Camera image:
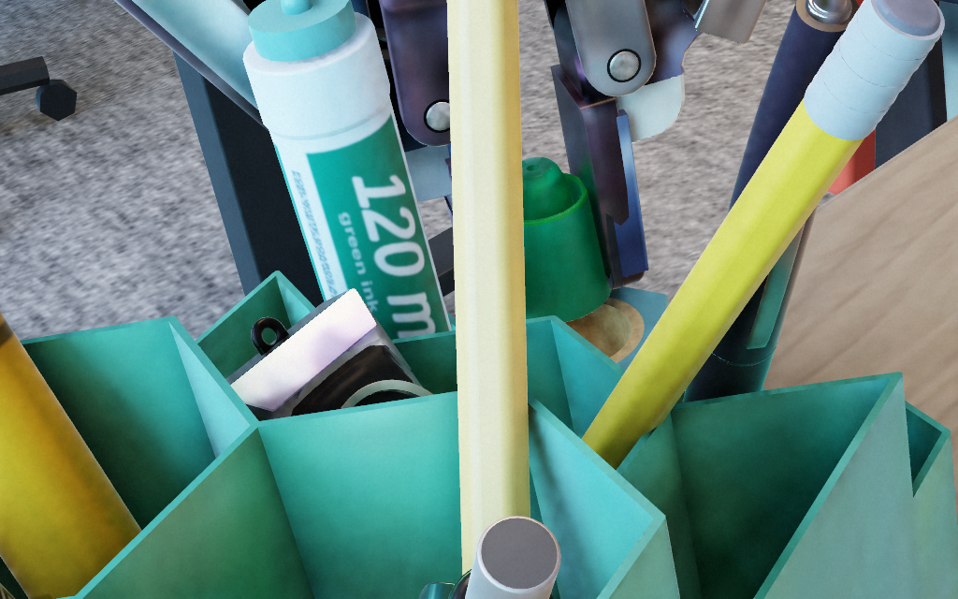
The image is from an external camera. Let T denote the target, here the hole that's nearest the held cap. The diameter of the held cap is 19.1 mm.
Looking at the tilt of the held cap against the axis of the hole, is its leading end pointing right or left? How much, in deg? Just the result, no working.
0 deg
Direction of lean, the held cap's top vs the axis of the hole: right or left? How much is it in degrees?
0 deg
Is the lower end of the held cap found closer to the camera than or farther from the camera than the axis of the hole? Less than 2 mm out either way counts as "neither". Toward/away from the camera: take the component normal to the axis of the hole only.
farther
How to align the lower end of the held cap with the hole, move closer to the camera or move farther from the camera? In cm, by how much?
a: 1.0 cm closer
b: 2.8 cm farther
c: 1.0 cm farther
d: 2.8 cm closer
a
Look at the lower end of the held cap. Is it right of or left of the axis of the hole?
left
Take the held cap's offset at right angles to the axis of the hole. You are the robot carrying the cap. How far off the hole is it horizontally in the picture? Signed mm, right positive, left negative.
-1 mm
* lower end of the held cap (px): [560, 294]
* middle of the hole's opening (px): [572, 335]
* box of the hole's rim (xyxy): [513, 302, 631, 371]
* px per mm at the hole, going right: 5.6
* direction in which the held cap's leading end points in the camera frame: [0.20, 0.82, 0.53]
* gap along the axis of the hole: 0.3 cm
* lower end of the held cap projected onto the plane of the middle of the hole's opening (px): [563, 308]
